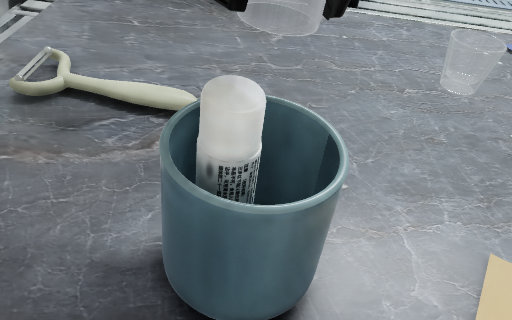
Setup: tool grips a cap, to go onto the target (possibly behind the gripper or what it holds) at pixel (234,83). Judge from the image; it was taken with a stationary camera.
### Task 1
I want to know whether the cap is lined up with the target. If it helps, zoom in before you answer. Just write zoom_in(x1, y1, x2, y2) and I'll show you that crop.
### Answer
zoom_in(180, 0, 350, 170)
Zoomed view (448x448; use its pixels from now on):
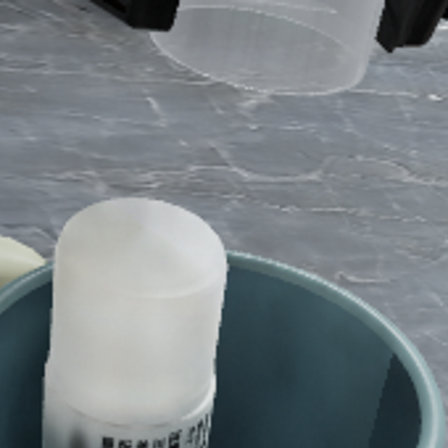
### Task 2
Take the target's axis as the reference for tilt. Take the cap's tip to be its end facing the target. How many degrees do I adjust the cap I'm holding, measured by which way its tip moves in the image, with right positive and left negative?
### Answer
4°
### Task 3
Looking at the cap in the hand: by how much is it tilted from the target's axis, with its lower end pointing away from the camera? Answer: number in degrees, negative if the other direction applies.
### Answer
-1
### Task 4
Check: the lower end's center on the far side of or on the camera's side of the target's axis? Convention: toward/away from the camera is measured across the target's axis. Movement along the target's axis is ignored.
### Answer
Camera's side
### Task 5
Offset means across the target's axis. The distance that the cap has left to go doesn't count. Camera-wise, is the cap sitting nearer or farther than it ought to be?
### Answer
nearer
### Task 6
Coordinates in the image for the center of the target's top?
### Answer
(142, 220)
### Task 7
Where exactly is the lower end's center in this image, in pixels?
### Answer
(257, 47)
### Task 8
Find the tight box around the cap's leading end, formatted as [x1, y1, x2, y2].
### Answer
[148, 5, 364, 96]
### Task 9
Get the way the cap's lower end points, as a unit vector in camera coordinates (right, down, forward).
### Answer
[-0.17, 0.77, 0.62]
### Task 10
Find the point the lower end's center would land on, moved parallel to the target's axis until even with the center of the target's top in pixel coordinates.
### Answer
(227, 248)
